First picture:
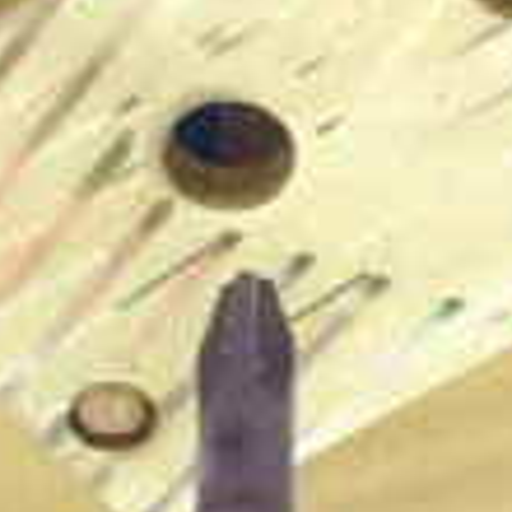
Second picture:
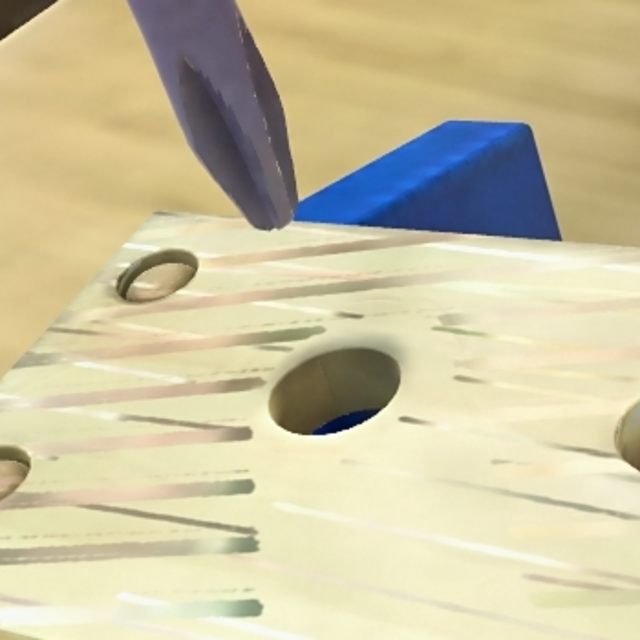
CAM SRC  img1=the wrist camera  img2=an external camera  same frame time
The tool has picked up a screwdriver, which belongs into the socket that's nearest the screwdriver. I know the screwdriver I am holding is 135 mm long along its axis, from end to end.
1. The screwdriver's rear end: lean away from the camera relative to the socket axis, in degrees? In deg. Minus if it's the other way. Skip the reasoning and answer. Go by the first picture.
+3

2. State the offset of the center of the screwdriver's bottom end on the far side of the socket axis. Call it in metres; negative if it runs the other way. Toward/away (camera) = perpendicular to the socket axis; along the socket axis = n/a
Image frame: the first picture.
0.0000

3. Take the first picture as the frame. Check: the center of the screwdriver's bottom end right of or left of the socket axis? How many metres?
right, 0.0024 m
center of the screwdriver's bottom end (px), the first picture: (248, 284)
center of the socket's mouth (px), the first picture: (230, 157)
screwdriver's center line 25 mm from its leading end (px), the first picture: (245, 450)
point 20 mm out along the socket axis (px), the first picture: (226, 262)
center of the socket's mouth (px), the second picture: (334, 389)
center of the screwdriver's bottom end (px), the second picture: (277, 220)
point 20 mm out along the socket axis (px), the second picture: (280, 240)
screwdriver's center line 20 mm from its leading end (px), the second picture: (206, 56)
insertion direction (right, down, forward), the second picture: [0.31, 0.78, 0.54]
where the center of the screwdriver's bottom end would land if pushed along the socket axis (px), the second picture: (342, 400)
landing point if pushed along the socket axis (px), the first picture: (251, 158)

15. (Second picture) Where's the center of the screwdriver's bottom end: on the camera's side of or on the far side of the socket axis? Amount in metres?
camera's side, 0.0024 m
